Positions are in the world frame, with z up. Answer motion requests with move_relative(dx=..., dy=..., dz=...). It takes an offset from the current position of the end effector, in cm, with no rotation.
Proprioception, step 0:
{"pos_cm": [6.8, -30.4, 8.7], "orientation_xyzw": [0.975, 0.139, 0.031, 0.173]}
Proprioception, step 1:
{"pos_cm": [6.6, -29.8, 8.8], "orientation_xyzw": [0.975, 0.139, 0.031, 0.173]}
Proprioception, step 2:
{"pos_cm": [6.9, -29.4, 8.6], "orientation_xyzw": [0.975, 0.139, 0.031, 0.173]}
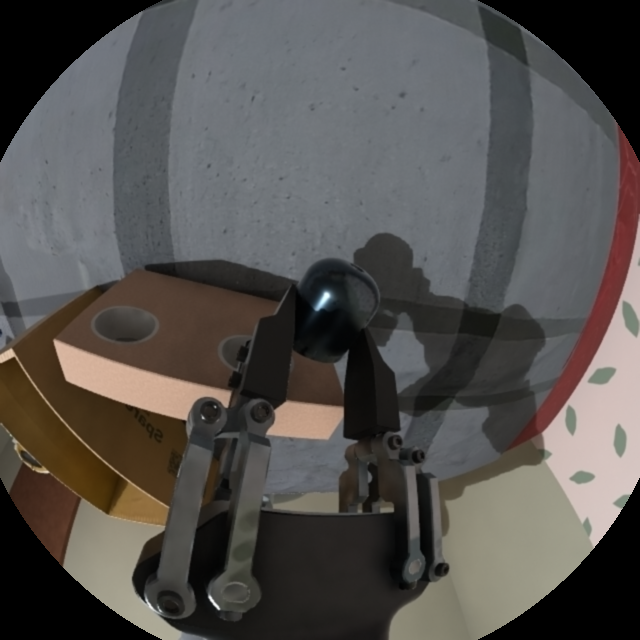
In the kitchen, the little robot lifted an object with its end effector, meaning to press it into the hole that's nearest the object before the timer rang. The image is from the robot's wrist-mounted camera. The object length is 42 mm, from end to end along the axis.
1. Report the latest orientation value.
[0.975, 0.139, 0.031, 0.173]
